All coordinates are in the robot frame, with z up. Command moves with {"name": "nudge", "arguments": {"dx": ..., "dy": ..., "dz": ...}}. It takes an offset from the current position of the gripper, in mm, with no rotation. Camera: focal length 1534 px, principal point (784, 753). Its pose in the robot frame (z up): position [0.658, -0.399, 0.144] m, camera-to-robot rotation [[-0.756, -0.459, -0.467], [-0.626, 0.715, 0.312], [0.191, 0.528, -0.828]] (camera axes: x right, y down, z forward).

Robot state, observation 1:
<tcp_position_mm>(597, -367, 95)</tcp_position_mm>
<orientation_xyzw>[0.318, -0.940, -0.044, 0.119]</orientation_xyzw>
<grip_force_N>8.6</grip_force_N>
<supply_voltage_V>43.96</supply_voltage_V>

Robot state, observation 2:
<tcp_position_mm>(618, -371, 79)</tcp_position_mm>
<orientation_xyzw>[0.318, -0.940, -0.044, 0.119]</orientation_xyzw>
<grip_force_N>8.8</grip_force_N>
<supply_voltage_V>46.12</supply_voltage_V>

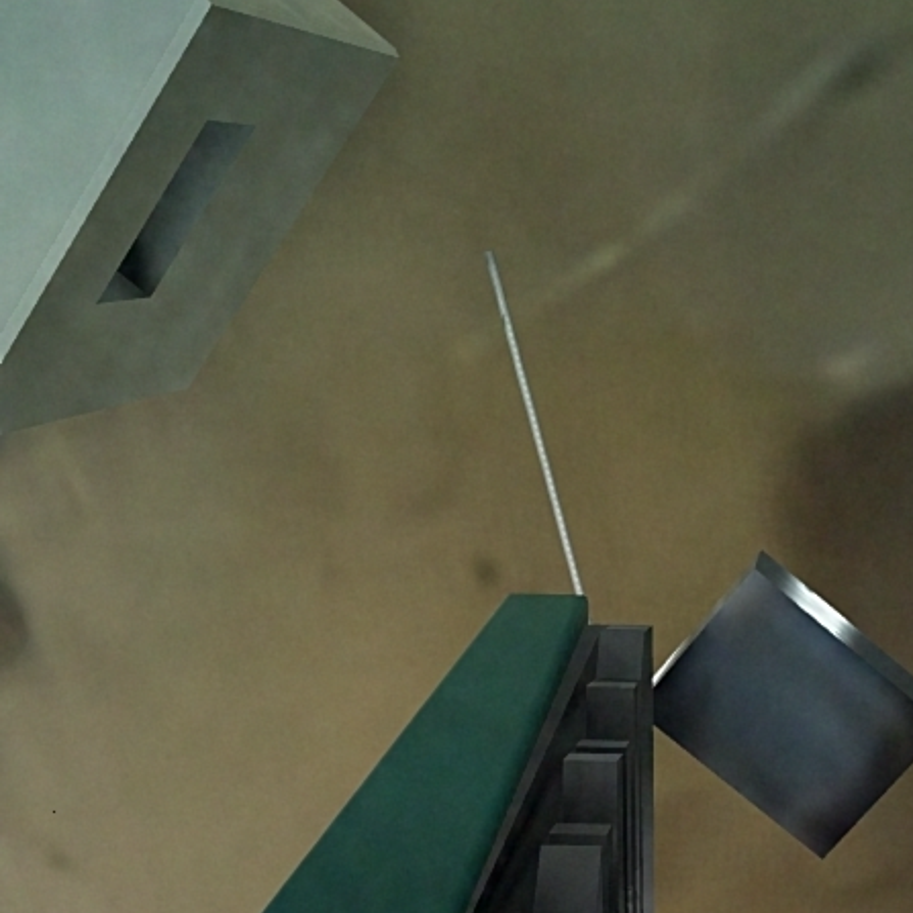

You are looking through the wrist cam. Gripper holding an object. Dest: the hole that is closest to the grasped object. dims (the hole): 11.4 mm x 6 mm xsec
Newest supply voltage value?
46.12 V
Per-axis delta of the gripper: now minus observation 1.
(21, -4, -16)
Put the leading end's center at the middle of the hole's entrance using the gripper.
{"name": "nudge", "arguments": {"dx": 31, "dy": 1, "dz": -17}}
